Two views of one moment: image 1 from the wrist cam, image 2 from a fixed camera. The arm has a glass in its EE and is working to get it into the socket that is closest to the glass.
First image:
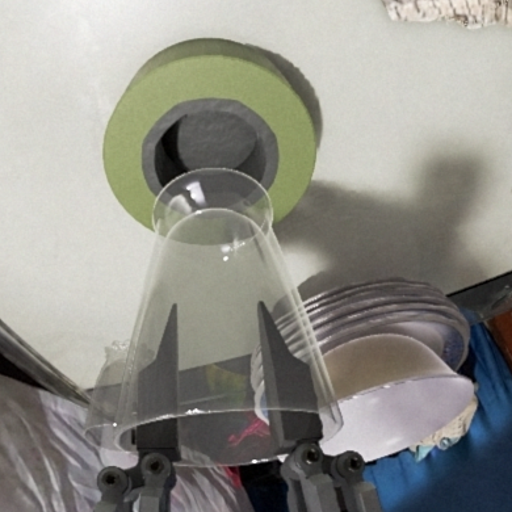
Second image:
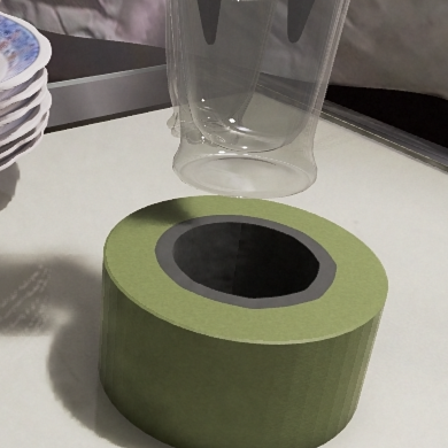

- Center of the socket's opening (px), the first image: [210, 162]
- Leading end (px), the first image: [212, 213]
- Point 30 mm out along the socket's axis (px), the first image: [212, 192]
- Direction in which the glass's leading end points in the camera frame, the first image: [-0.07, -0.76, 0.65]
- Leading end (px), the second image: [244, 175]
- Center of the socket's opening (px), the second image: [246, 257]
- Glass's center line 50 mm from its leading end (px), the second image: [254, 46]
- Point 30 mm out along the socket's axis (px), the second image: [256, 190]
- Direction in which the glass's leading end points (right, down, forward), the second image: [-0.05, 0.90, 0.43]
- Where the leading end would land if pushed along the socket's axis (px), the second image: [234, 243]
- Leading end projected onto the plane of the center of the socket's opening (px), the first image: [210, 181]
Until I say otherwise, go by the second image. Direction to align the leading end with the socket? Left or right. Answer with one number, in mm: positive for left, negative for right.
-5.5
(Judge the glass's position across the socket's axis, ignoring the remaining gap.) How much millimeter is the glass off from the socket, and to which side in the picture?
5.5 mm to the left
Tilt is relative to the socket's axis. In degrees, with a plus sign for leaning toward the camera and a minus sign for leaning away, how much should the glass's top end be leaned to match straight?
+5°
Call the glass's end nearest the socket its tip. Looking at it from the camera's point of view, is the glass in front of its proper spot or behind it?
behind
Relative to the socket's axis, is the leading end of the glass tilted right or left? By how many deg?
Right, 4 degrees
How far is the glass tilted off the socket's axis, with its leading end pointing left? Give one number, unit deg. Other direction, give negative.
-4
